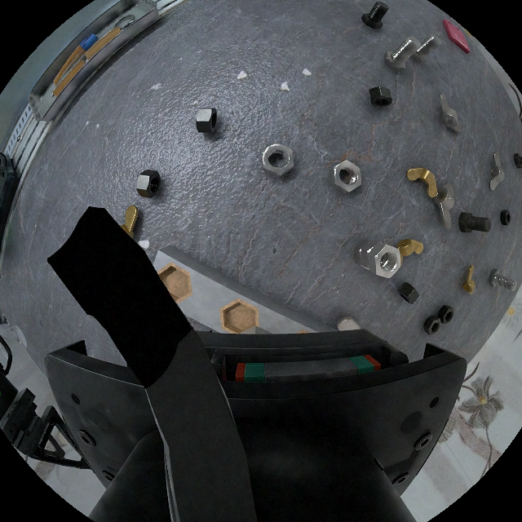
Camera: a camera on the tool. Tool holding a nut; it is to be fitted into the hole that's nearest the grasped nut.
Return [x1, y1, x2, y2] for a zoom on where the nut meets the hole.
[190, 260, 320, 390]
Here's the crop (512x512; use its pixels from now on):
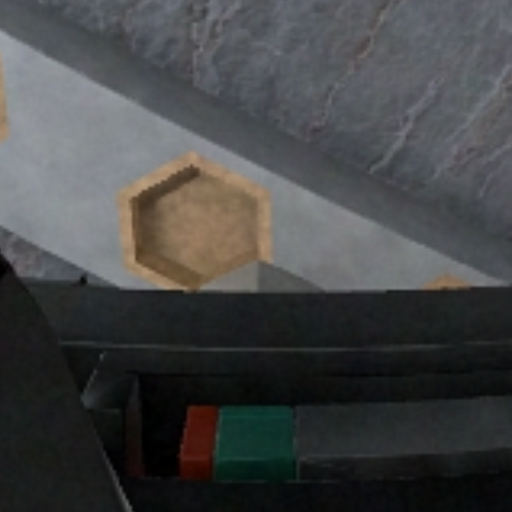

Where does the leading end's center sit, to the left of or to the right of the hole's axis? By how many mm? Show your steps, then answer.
Leading end at [260, 326], hole at [195, 231]
Gap along the axis ≈ 30.3 mm
Pushed straight in, it lands at [262, 241]
Its miss has a component of 68.3 px to the right
Scale that way ≈ 5.05 px/mm
Offset = 68.3 / 5.05 = 13.5 mm
So: right, 13.5 mm

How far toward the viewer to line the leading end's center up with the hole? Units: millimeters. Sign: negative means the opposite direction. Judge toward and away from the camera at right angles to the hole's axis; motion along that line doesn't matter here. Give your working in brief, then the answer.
Leading end at [260, 326], hole at [195, 231]
Gap along the axis ≈ 30.3 mm
Pushed straight in, it lands at [262, 241]
Its miss has a component of 2.3 px away from the viewer
Scale that way ≈ 4.38 px/mm
Offset = 2.3 / 4.38 = 0.5 mm
So: 0.5

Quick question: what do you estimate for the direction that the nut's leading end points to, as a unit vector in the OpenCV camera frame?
[-0.01, -0.18, 0.98]
